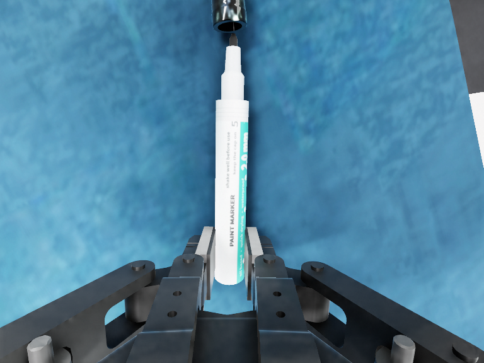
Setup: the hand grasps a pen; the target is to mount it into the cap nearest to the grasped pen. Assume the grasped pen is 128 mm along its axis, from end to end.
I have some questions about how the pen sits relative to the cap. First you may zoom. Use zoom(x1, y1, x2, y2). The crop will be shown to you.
zoom(160, 0, 260, 100)
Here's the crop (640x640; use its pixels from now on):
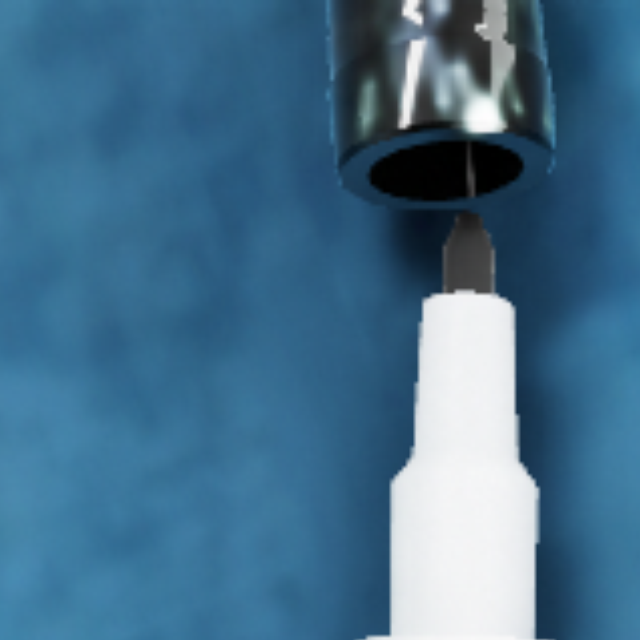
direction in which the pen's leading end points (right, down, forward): [0.02, -0.98, -0.17]
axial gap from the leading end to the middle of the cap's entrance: 2.4 mm
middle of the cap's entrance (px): (445, 171)
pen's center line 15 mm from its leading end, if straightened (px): (485, 423)
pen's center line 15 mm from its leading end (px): (466, 423)
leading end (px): (469, 213)
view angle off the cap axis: 71°
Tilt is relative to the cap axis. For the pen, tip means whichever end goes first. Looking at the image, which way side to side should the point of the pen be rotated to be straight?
Left
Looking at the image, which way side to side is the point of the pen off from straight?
Right
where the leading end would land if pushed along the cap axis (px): (466, 179)
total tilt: 6°
